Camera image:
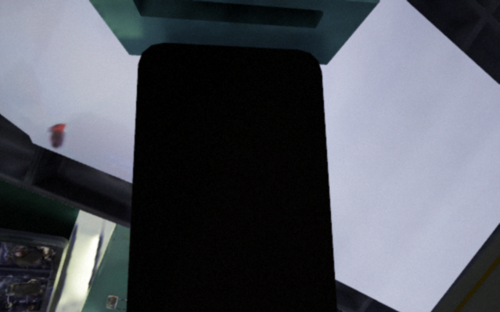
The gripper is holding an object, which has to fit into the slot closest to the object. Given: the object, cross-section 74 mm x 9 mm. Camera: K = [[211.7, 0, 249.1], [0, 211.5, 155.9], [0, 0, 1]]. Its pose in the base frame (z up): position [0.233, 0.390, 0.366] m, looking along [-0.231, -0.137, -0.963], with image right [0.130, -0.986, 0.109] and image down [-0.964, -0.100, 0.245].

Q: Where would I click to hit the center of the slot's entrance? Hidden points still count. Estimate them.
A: [232, 13]
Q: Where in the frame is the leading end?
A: [233, 50]
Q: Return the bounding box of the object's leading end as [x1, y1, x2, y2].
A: [150, 39, 311, 60]
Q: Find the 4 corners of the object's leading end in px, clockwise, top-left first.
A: [150, 39], [311, 48], [303, 60], [157, 53]
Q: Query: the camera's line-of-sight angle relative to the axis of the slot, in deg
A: 48
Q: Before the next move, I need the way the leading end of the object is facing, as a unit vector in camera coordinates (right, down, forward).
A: [-0.02, -0.99, 0.12]
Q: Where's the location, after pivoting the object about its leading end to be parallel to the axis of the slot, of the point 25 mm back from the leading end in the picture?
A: [234, 107]
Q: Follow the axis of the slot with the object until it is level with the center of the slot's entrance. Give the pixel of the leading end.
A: [233, 22]
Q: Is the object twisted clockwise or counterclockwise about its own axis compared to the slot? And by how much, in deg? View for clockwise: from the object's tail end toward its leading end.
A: 0 deg
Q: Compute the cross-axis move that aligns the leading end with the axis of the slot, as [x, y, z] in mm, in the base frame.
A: [1.8, 0.8, 4.6]
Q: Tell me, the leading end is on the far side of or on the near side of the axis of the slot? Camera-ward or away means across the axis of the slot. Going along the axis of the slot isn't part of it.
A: Far side
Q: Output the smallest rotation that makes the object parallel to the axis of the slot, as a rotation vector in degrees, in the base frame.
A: [0, 1, 0]
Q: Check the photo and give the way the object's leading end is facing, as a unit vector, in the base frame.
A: [0.93, 0.10, -0.36]
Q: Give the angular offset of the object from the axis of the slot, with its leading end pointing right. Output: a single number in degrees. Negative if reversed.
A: 0
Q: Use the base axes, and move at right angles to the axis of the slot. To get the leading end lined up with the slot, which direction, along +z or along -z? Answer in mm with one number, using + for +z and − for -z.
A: +4.6
